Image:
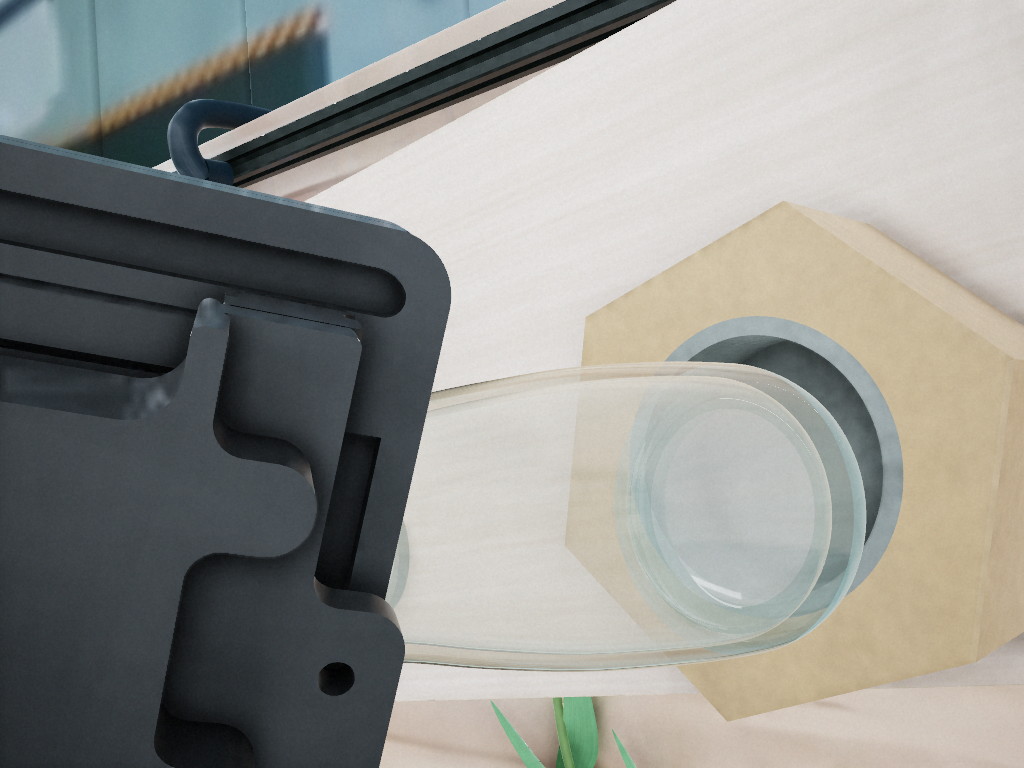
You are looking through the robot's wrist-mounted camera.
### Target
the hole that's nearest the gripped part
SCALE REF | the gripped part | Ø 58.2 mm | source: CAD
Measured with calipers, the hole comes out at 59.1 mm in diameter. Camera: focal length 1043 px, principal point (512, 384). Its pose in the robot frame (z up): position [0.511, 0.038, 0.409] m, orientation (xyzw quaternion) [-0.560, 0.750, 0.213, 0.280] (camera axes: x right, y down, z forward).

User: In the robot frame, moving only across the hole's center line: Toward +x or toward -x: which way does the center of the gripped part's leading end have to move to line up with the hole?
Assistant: +x
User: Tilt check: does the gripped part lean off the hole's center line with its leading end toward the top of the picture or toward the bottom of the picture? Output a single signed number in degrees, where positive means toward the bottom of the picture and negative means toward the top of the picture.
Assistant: 3.9
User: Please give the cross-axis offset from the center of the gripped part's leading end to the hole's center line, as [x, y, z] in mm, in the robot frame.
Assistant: [8.5, 5.6, 0.0]
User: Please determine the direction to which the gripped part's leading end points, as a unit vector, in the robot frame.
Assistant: [-0.08, -0.09, -0.99]
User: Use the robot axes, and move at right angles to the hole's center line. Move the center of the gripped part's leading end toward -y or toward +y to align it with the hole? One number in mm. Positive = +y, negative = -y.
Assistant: 5.6
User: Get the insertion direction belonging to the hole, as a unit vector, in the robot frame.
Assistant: [0.00, 0.00, -1.00]
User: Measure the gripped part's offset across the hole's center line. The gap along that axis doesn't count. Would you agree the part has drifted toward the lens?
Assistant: Yes
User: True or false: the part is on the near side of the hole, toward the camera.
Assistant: True
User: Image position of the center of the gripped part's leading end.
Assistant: (745, 506)
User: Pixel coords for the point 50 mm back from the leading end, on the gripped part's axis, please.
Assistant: (577, 517)
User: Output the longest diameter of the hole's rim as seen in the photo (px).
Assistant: 266 px
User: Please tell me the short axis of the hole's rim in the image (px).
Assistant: 236 px
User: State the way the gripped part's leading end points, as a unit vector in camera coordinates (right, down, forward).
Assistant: [0.74, 0.04, 0.68]
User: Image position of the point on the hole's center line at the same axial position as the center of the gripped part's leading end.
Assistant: (712, 472)
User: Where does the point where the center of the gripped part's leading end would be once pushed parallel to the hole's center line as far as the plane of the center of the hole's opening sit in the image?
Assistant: (785, 498)
